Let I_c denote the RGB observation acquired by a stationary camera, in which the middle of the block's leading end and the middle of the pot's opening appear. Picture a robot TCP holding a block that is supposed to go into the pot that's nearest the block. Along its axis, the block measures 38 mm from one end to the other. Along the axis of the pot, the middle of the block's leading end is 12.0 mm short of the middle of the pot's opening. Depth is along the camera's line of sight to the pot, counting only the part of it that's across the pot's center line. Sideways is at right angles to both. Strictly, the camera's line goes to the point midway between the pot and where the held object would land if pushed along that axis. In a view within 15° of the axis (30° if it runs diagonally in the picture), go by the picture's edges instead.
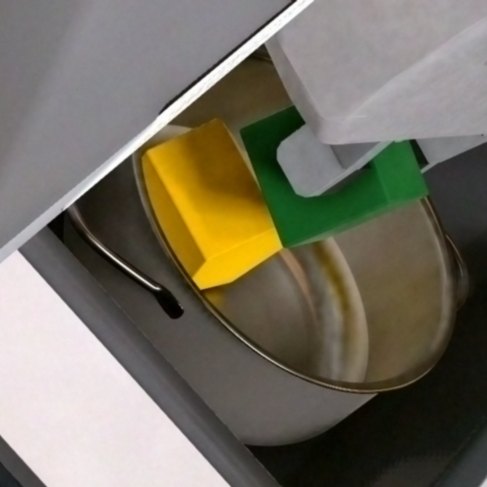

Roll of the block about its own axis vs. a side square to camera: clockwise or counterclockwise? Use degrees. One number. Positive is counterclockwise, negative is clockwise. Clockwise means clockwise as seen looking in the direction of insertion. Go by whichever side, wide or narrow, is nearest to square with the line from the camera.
-6
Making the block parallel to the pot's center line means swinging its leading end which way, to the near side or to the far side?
far side
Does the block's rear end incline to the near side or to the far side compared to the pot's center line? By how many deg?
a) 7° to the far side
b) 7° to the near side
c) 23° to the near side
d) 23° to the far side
a
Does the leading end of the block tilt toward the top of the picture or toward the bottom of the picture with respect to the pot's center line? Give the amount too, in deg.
15° up
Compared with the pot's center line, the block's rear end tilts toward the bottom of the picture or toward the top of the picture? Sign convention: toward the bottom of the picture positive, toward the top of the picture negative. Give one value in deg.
15
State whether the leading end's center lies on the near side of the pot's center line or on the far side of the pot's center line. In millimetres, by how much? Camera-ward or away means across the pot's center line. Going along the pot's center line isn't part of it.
13.9 mm to the near side
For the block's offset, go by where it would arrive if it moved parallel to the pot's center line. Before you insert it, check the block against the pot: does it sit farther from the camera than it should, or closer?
Closer
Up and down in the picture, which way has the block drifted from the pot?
Up
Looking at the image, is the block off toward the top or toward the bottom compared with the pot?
It's off toward the top of the image.
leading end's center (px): (281, 185)
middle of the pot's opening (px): (300, 213)
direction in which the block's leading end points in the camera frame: [-0.81, 0.33, 0.49]
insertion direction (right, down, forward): [-0.61, 0.49, 0.62]
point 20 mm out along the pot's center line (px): (341, 177)
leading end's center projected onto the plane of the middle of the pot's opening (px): (257, 206)
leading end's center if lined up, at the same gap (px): (325, 192)
